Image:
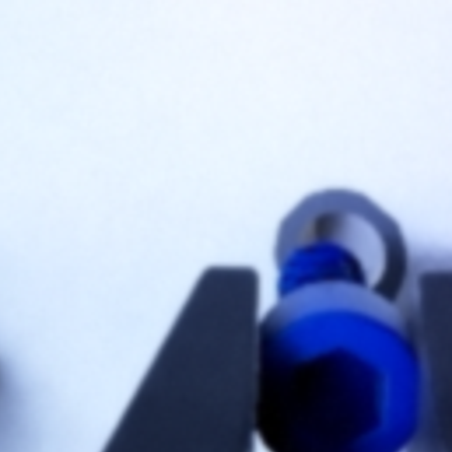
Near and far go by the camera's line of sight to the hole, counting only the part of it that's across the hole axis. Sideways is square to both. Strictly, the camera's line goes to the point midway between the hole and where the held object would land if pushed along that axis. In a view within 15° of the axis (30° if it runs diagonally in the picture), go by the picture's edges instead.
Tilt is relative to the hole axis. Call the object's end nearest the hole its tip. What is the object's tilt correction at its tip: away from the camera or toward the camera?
The tip needs 8° toward the camera.

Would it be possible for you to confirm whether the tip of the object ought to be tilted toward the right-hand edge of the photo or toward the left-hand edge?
It ought to be tilted toward the right-hand edge.

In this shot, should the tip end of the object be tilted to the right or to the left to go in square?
It should be tilted to the right.
